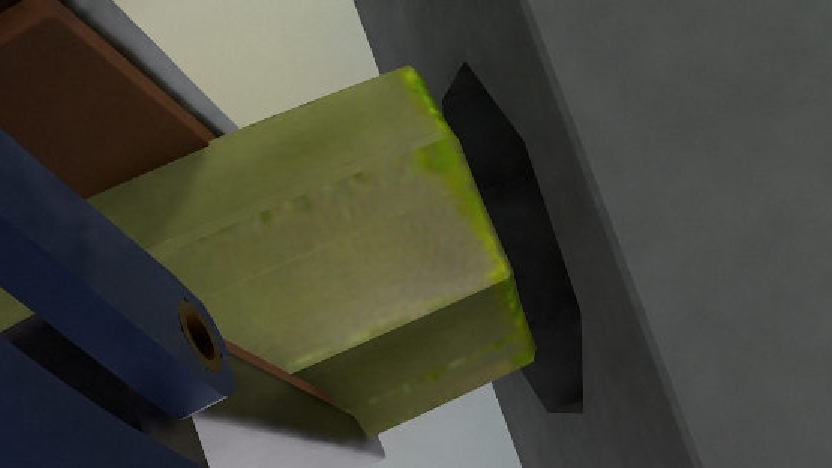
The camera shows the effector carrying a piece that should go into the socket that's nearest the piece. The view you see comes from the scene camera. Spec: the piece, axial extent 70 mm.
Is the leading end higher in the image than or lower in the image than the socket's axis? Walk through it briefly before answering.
Leading end at [473, 213], socket at [505, 243]
Gap along the axis ≈ 3.3 mm
Pushed straight in, it lands at [498, 204]
Its miss has a component of 38.7 px up in the image
Scale that way ≈ 8.18 px/mm
Offset = 38.7 / 8.18 = 4.7 mm
So: Higher

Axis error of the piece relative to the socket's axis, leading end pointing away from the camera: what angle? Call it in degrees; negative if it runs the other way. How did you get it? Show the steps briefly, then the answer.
If it were straight, the piece would be seen about 76° from end-on
It's seen about 85° from end-on
Its tail end leans 85 - 76 = 9° farther from the camera, so its leading end points closer to the camera
So: -9

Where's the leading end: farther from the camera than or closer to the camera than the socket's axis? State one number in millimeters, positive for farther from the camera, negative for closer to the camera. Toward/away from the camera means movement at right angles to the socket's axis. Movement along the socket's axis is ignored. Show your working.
Leading end at [473, 213], socket at [505, 243]
Gap along the axis ≈ 3.3 mm
Pushed straight in, it lands at [498, 204]
Its miss has a component of 5.8 px closer to the camera
Scale that way ≈ 2.13 px/mm
Offset = 5.8 / 2.13 = 2.7 mm
So: -2.7

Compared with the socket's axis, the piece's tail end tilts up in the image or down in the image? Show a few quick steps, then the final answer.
Leading end at [473, 213]
30 mm back along its center line: [246, 309]
If it were straight, that would be at [238, 292]
The difference has a component of 18.4 px down in the image
At about 8.28 px/mm, that's 18.4 / 8.28 = 2.2 mm
Its tail end leans asin(2.2 / 30) = 4° that way, so its leading end points up in the image
So: Down
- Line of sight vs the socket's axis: 75°
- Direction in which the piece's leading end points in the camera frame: [0.92, -0.39, -0.07]
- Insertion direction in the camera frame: [0.94, -0.32, 0.08]
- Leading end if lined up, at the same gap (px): [480, 251]
